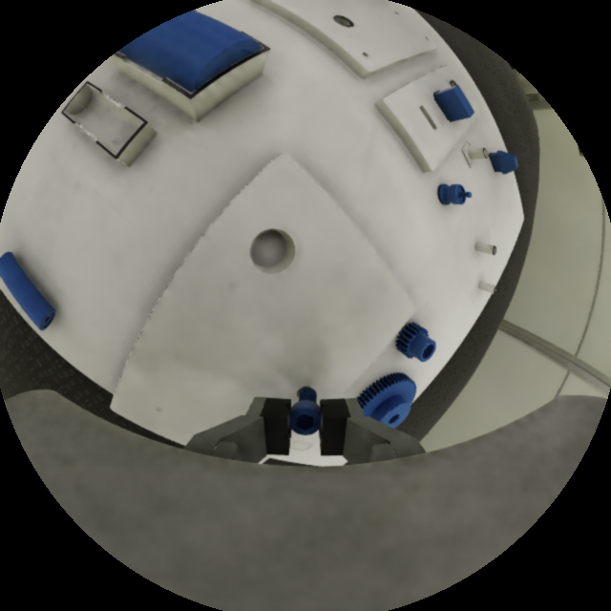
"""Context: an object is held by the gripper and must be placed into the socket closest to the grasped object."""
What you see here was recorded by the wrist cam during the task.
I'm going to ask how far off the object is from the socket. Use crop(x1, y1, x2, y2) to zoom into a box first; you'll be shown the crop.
crop(280, 350, 380, 450)
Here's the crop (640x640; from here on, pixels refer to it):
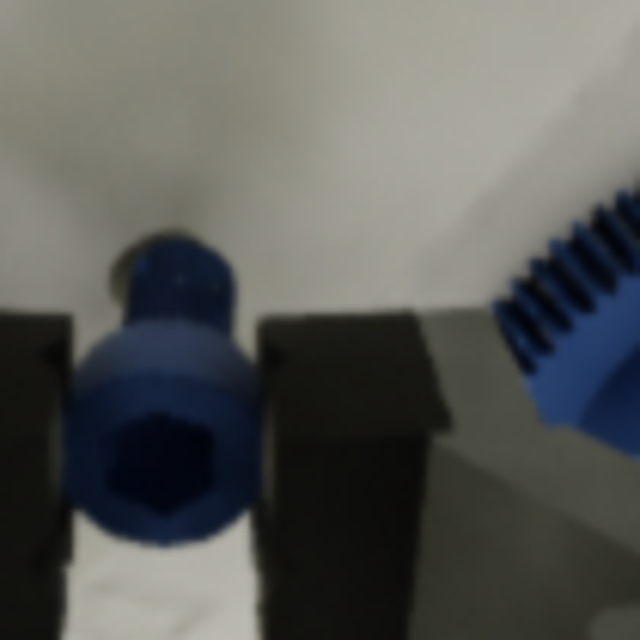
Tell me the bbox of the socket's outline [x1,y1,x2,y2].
[110, 231, 213, 312]
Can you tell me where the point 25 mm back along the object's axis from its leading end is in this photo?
(163, 439)
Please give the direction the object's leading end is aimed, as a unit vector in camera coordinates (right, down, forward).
[0.06, 0.01, 1.00]
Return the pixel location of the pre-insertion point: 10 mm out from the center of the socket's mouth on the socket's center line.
(204, 357)
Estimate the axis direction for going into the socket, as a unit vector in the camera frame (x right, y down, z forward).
[-0.32, -0.35, 0.88]
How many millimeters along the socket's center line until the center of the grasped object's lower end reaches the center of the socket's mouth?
5 mm
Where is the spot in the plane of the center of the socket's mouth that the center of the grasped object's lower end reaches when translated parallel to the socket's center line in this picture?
(161, 240)
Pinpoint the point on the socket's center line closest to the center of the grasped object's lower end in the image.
(184, 317)
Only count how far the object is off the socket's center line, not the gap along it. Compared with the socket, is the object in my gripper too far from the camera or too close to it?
It's too close to the camera.
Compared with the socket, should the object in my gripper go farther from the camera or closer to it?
It should go farther from the camera.
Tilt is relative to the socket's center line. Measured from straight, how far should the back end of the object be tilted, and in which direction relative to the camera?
28.5°, away from the camera
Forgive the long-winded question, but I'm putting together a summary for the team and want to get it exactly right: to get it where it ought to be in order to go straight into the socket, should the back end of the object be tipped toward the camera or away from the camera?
Away
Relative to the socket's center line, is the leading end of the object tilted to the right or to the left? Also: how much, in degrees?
right, 12.8°
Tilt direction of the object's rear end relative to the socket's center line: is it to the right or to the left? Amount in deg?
left, 12.8°
